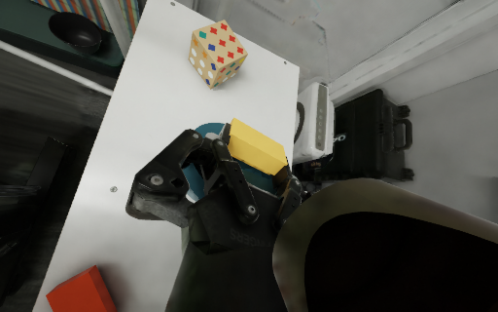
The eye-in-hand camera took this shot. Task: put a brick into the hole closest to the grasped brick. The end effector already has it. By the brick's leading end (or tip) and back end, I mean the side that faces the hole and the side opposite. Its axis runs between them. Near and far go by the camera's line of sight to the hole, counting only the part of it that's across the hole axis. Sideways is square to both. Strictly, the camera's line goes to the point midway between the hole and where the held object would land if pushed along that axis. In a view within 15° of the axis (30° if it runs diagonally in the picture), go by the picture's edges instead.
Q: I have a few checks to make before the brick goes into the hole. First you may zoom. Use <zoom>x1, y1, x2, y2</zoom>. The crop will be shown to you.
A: <zoom>200, 100, 300, 200</zoom>
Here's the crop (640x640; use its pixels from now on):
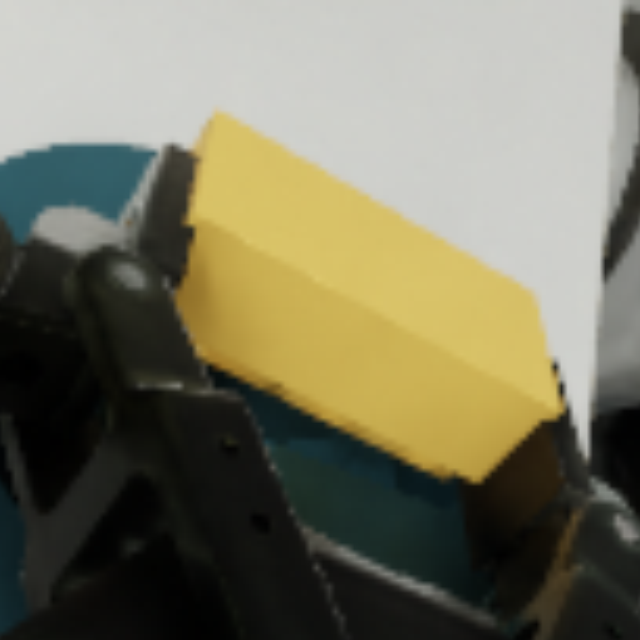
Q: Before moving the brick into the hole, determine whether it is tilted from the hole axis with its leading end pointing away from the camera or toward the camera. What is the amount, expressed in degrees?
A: 0 degrees
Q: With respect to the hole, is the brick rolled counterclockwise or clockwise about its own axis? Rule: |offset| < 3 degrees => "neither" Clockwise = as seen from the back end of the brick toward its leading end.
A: clockwise
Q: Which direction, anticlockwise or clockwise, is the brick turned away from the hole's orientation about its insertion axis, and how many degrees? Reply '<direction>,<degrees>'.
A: clockwise,6
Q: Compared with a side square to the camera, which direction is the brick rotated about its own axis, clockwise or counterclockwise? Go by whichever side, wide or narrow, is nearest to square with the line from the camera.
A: counterclockwise
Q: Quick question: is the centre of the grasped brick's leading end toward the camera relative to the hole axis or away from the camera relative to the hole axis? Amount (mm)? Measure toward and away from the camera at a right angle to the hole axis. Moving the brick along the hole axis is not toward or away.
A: toward, 1.6 mm
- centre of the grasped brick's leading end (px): (305, 358)
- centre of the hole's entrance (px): (288, 381)
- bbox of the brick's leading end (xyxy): [134, 232, 452, 486]
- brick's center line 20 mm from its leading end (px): (373, 275)
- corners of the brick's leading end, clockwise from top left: (159, 232), (442, 383), (452, 486), (134, 328)
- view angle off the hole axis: 56 degrees
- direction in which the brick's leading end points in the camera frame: [-0.53, 0.65, 0.54]
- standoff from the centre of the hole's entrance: 6.7 mm
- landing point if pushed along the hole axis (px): (284, 384)
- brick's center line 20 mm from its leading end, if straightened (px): (372, 273)
